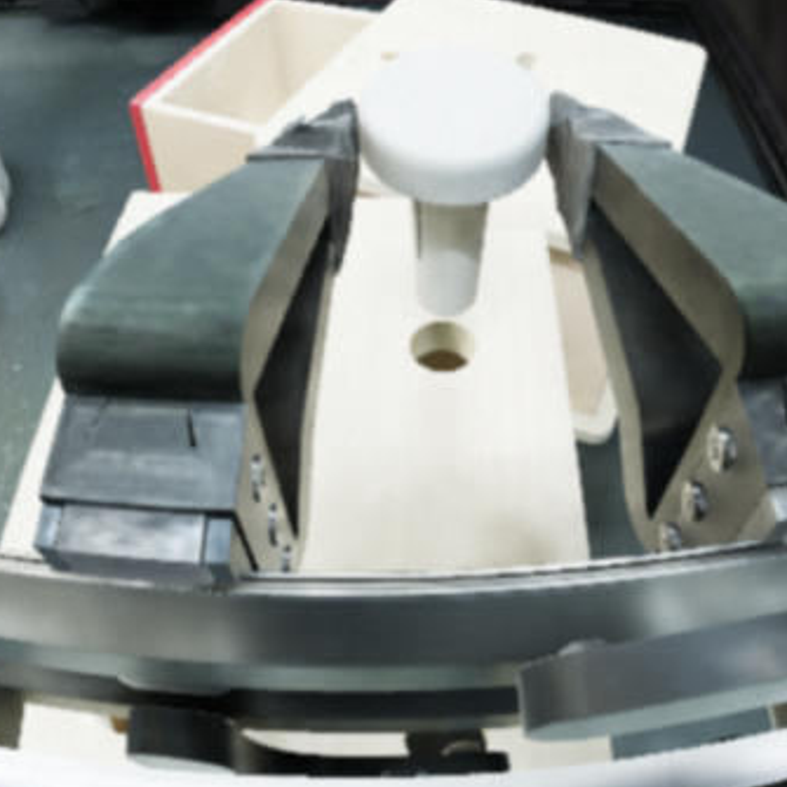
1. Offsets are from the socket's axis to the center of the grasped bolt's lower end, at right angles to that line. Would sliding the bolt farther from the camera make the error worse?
No
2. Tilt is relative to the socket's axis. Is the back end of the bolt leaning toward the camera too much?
Yes
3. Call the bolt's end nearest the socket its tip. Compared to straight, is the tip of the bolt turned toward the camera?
No
